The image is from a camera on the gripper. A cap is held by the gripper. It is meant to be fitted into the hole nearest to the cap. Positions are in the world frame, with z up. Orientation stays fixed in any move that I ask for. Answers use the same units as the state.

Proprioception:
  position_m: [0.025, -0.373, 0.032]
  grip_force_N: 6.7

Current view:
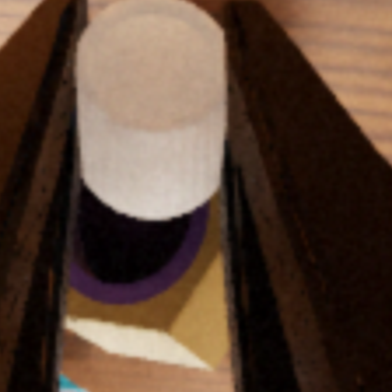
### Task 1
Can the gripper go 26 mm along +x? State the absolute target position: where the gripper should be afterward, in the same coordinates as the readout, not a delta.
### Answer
[0.051, -0.373, 0.032]
